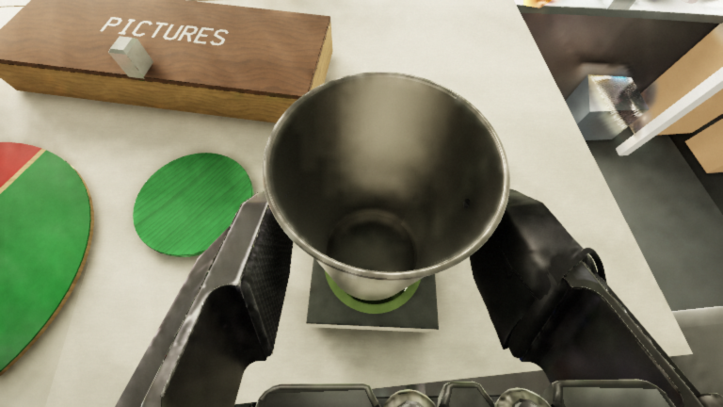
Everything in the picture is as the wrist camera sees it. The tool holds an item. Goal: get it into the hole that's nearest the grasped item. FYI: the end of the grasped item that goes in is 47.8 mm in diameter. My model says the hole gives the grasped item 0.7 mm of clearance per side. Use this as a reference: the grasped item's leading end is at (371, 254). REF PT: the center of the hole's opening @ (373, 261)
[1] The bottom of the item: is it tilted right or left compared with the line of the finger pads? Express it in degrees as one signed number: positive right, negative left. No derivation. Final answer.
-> 1
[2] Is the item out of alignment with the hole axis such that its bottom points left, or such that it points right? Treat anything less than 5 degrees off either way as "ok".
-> ok
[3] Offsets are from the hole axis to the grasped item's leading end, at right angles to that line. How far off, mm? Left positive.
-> 3.2 mm
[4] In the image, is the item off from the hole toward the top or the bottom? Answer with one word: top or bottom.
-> bottom
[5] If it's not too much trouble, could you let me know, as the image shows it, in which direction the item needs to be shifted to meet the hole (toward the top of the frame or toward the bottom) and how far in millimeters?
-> Toward the top of the frame, 5.0 mm
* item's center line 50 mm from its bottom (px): (377, 211)
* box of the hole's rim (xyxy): [332, 223, 414, 304]
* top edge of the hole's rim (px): (372, 223)
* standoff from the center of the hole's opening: 32.2 mm
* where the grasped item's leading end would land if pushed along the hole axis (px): (368, 269)
